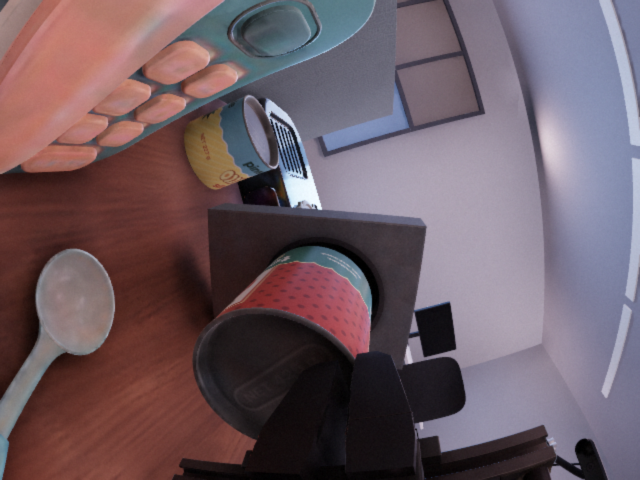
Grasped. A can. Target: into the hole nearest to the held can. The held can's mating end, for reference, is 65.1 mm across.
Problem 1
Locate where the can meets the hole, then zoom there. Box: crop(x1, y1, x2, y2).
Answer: crop(210, 170, 440, 400)
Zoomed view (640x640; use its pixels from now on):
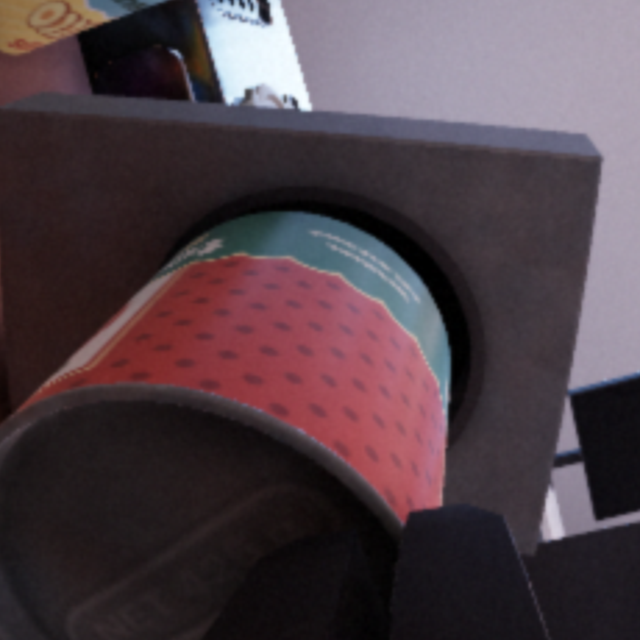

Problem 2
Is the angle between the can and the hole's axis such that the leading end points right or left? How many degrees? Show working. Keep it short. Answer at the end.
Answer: Leading end at [292, 362]
50 mm back along its center line: [233, 489]
If it were straight, that would be at [236, 494]
The difference has a component of 4.7 px left
At about 6.35 px/mm, that's 4.7 / 6.35 = 0.7 mm
Its rear end leans asin(0.7 / 50) = 1° that way, so its leading end points right
So: right, 1°

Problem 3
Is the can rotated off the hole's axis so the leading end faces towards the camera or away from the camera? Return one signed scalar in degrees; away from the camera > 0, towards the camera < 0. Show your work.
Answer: If it were straight, the can would be seen about 27° from end-on
It's seen about 27° from end-on
Its rear end leans 27 - 27 = 0°
So: 0
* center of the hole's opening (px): [309, 356]
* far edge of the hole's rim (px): [259, 478]
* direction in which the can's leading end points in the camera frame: [0.17, -0.23, 0.96]
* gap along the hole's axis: 5.1 mm
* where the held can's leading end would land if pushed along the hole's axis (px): [296, 352]
